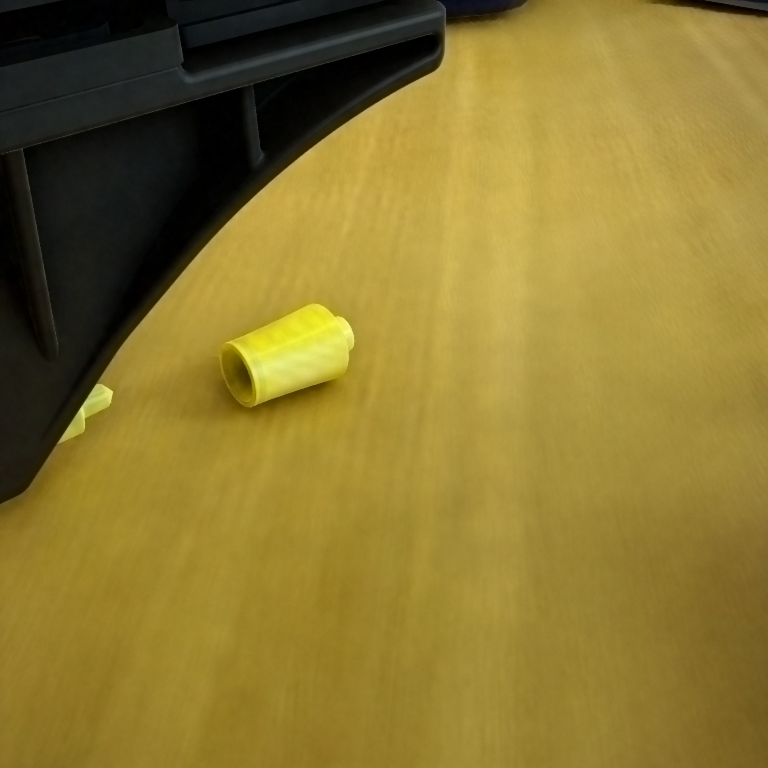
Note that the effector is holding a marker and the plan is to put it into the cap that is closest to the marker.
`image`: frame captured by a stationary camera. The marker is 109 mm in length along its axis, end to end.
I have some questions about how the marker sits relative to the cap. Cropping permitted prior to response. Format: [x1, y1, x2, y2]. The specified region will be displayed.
[30, 230, 300, 500]
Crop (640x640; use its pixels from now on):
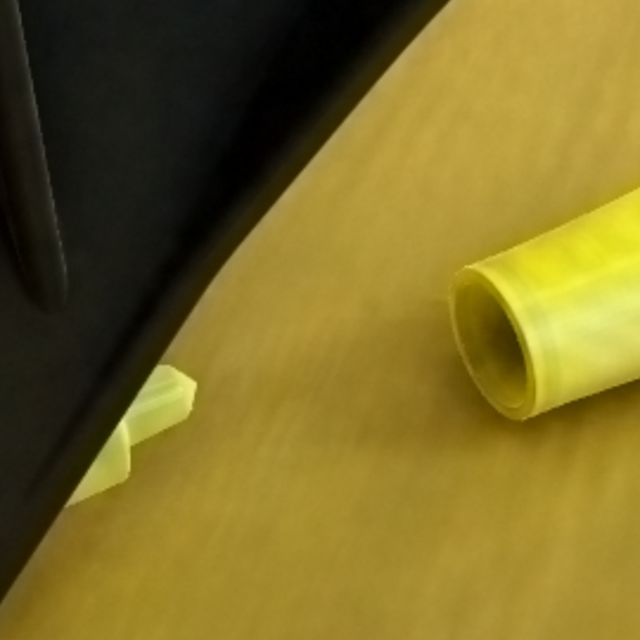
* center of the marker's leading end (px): [197, 383]
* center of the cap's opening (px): [490, 345]
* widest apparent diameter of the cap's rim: 133 px
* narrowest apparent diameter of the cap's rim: 54 px
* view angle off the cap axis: 66°
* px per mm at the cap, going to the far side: 4.2
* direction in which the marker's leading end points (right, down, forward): [0.76, -0.35, 0.56]
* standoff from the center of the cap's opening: 25.7 mm
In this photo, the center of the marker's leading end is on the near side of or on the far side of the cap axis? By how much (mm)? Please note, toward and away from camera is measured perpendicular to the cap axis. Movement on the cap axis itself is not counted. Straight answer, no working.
far side, 4.7 mm
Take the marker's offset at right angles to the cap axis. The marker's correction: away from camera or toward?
Toward the camera.
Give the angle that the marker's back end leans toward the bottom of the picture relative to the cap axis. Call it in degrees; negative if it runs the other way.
0
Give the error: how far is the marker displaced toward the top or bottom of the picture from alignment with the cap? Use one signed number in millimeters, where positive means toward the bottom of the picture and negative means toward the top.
-6.6 mm
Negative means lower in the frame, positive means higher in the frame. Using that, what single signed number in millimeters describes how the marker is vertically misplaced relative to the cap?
+6.6 mm
